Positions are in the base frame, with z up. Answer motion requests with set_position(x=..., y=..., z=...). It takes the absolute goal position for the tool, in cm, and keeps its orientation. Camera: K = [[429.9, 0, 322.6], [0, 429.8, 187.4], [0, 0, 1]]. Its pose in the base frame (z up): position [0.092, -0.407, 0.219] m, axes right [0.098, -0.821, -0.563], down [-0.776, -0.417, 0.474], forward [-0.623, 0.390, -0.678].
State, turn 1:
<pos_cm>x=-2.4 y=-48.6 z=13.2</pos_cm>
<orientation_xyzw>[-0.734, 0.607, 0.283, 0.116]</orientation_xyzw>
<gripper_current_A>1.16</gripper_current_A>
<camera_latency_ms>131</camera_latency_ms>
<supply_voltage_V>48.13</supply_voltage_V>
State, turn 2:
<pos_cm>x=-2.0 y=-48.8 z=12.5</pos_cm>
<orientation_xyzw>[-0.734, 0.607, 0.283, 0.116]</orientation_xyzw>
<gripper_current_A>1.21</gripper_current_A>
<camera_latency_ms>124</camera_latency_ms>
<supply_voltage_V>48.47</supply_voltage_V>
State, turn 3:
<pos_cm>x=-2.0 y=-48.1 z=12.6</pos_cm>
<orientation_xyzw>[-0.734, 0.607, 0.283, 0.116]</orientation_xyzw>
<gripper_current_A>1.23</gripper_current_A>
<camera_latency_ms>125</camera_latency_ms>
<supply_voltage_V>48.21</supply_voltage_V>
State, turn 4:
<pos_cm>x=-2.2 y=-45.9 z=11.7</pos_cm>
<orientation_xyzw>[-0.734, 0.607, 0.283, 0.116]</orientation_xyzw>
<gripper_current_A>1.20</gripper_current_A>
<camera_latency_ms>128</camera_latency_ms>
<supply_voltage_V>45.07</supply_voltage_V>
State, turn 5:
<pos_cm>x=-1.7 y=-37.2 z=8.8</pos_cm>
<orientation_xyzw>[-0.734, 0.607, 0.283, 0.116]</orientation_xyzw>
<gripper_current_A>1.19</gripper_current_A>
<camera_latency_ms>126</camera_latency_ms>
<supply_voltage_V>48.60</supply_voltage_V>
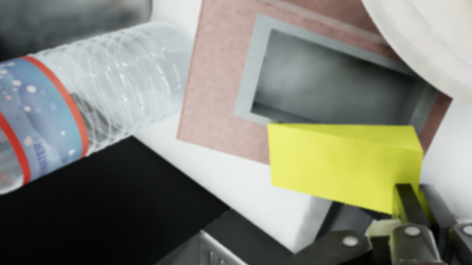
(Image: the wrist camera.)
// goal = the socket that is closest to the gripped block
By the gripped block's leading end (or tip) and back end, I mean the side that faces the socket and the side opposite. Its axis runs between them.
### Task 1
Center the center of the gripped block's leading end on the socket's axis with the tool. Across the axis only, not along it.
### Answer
set_position(x=0.7, y=-36.7, z=8.6)

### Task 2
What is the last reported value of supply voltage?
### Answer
48.60 V

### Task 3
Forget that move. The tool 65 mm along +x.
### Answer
set_position(x=4.8, y=-37.2, z=8.8)
